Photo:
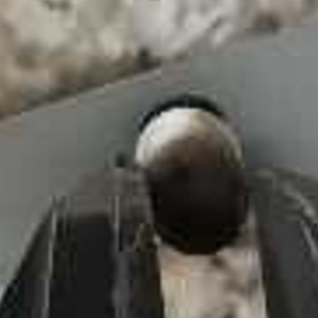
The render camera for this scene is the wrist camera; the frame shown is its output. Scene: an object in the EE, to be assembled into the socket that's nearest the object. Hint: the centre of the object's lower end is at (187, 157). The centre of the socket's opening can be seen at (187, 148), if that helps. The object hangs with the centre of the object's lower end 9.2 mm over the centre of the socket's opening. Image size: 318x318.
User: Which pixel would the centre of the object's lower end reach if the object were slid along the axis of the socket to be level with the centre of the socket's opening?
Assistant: (185, 150)
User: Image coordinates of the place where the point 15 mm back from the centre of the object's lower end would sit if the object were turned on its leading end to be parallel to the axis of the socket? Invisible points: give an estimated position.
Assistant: (191, 171)
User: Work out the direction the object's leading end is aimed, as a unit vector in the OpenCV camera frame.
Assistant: [-0.01, -0.39, 0.92]
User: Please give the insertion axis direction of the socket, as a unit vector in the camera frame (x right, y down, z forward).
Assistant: [0.04, -0.07, 1.00]
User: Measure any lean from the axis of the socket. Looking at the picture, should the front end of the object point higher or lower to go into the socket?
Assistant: lower
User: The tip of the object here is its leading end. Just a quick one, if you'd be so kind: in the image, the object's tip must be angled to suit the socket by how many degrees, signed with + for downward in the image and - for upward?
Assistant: +19°
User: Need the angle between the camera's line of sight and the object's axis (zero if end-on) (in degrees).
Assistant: 27 deg
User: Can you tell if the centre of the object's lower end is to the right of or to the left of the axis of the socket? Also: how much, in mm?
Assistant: left, 0.4 mm
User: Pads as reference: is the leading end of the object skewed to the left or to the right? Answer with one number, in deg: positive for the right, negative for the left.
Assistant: 0
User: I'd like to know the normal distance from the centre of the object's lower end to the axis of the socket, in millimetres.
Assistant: 0.5 mm
